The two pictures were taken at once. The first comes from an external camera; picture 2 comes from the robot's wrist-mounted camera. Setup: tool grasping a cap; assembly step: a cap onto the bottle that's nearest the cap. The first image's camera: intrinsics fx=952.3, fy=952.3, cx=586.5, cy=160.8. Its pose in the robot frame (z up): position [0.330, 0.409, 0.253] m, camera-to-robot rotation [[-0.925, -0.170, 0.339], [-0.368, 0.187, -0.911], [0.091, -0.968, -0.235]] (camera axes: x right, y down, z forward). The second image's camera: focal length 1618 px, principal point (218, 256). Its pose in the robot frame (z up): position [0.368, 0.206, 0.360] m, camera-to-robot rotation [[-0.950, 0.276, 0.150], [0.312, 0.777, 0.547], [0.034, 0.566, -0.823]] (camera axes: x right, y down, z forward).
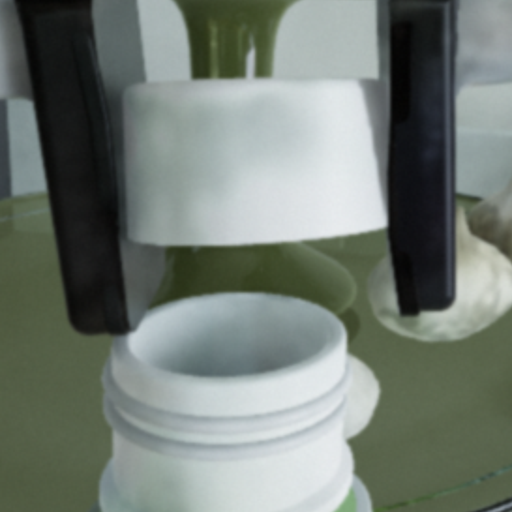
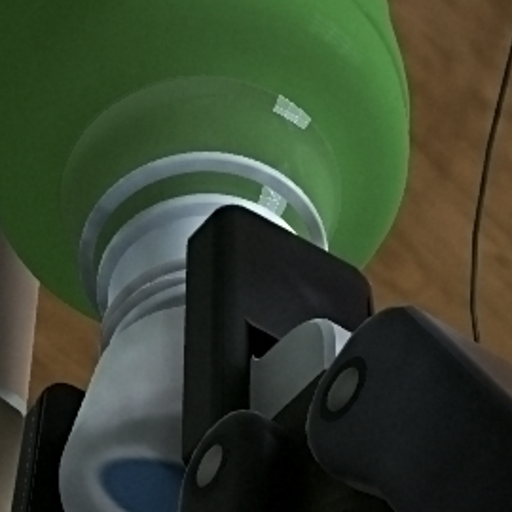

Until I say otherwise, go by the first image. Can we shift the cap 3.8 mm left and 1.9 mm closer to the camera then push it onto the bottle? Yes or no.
No. Tilt the cap's back end 3 deg right and 12 deg closer to the camera, pivoting on its leading end. Then make that move, and push it straight on.
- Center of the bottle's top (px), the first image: (233, 331)
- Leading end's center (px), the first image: (269, 227)
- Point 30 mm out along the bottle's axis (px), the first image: (234, 79)
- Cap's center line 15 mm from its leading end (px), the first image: (262, 99)
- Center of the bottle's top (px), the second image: (210, 375)
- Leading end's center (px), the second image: (216, 413)
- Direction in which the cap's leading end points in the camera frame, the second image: [0.17, -0.50, 0.85]
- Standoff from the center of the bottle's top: 12.2 mm
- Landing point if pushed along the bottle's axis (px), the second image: (213, 348)
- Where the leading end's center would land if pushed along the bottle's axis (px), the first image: (267, 323)
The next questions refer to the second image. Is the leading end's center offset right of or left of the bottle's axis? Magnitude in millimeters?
Right, 0.6 mm
